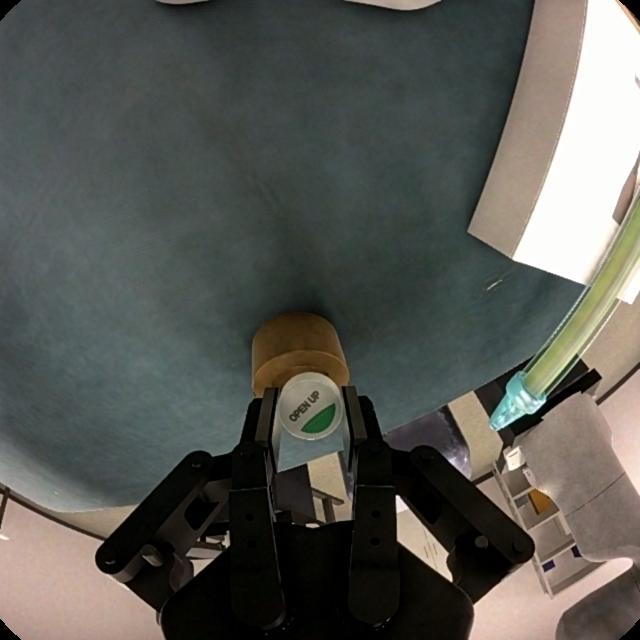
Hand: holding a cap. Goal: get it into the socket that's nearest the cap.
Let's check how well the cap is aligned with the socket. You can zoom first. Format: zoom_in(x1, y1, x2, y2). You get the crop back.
zoom_in(260, 310, 410, 460)
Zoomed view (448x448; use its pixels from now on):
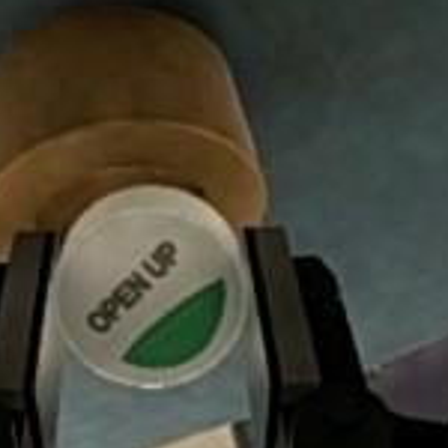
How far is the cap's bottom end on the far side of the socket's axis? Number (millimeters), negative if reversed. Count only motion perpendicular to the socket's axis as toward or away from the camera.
+0.5
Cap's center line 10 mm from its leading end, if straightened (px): (160, 322)
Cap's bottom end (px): (151, 274)
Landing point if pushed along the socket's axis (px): (142, 227)
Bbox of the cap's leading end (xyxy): [59, 185, 242, 358]
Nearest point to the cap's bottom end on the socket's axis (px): (132, 275)
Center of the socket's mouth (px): (124, 228)
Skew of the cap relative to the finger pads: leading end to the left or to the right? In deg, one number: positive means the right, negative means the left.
+1
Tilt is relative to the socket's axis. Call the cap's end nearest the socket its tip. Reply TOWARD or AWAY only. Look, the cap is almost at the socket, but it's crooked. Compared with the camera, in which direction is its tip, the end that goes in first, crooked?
AWAY
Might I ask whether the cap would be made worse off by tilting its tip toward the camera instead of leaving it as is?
No
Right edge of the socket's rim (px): (214, 213)
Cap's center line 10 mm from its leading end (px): (150, 293)
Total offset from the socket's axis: 3.2 mm
